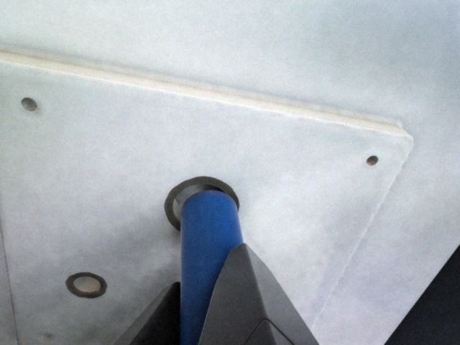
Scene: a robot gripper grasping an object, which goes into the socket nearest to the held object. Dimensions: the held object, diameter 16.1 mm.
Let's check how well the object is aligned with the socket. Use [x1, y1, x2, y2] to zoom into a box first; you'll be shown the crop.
[120, 130, 300, 310]
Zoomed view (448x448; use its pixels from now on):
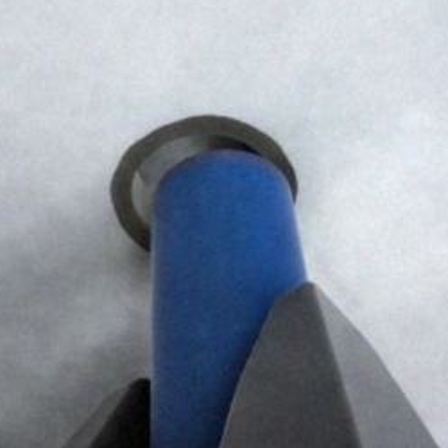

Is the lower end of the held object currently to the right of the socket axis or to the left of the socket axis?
right

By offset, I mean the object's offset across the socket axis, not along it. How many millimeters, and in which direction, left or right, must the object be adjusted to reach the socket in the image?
2.0 mm, left

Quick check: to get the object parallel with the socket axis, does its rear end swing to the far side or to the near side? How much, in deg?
near side, 3°

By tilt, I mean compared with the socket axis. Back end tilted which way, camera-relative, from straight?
Away from the camera.

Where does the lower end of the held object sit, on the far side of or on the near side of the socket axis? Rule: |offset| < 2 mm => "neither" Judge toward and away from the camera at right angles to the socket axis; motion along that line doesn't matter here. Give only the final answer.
neither

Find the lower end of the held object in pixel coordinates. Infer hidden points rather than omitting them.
(222, 202)

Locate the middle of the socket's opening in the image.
(204, 194)

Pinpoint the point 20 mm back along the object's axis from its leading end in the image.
(235, 339)

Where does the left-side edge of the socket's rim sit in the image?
(131, 199)

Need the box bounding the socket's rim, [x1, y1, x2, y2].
[131, 134, 276, 249]

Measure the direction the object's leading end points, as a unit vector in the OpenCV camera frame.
[-0.11, -0.57, 0.81]

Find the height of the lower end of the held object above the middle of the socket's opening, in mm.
2.6 mm

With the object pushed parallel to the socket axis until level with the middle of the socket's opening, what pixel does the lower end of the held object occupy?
(221, 188)
